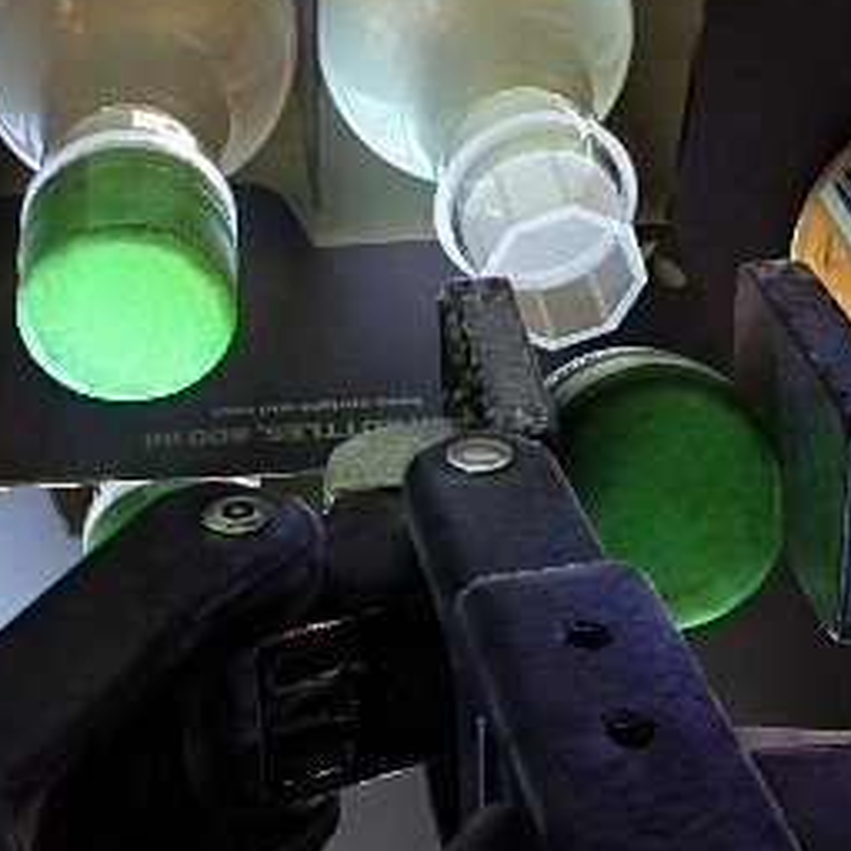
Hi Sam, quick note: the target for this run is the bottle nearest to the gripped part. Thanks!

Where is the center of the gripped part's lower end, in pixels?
(628,473)
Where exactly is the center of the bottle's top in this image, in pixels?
(563,279)
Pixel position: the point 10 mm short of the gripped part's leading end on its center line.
(646,487)
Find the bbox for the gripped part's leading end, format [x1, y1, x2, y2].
[503, 347, 753, 598]
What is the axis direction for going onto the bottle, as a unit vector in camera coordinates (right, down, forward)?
[-0.13, -0.55, 0.83]
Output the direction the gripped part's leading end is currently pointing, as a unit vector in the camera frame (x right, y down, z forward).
[-0.07, -0.02, 1.00]
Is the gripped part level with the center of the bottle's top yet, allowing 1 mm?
no
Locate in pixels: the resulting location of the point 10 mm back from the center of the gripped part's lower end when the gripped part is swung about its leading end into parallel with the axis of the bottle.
(651,539)
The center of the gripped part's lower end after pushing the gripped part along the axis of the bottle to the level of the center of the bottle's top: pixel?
(560,277)
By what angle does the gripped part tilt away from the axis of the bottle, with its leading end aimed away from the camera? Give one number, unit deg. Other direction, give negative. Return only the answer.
32
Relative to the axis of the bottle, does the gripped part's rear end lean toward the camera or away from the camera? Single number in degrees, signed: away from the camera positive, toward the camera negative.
-32
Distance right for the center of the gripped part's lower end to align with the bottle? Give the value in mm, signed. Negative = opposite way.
0.3
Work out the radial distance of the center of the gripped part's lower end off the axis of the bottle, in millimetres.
0.5
